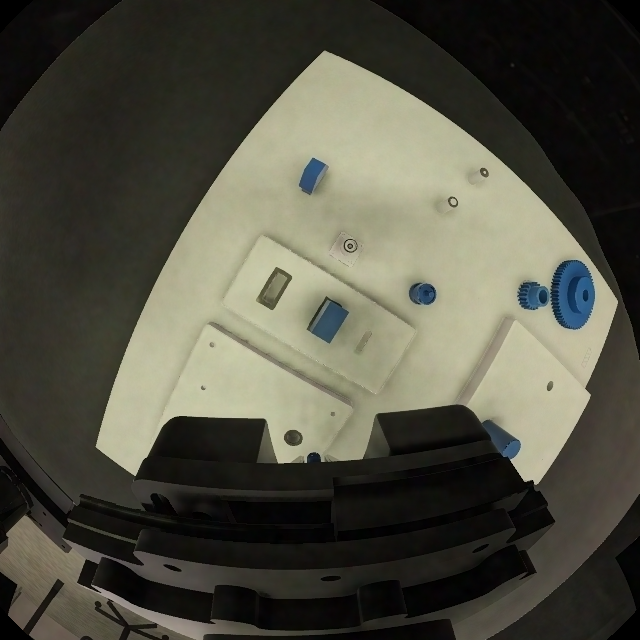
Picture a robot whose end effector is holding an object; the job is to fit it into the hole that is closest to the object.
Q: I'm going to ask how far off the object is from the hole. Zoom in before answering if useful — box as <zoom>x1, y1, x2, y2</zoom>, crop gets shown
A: <zoom>260, 400, 360, 500</zoom>
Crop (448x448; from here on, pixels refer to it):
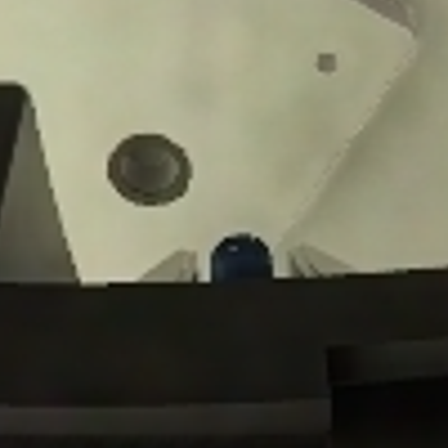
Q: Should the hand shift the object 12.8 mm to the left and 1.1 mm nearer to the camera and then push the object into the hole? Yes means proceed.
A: No. Swing the object's back end 6 degrees further from the camera, pivoting on its leading end. Then make that move, and guide it straight in.
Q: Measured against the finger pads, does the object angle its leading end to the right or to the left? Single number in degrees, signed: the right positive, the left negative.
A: 0
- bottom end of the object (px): (241, 258)
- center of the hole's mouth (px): (149, 170)
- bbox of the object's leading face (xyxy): [210, 231, 271, 285]
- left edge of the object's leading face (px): (210, 259)
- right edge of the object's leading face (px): (272, 258)
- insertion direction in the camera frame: [-0.06, -0.10, 0.99]
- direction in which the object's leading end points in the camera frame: [-0.05, 0.00, 1.00]
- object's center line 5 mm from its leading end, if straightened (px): (242, 278)
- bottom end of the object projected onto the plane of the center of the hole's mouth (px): (234, 176)
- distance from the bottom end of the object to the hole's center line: 12.8 mm
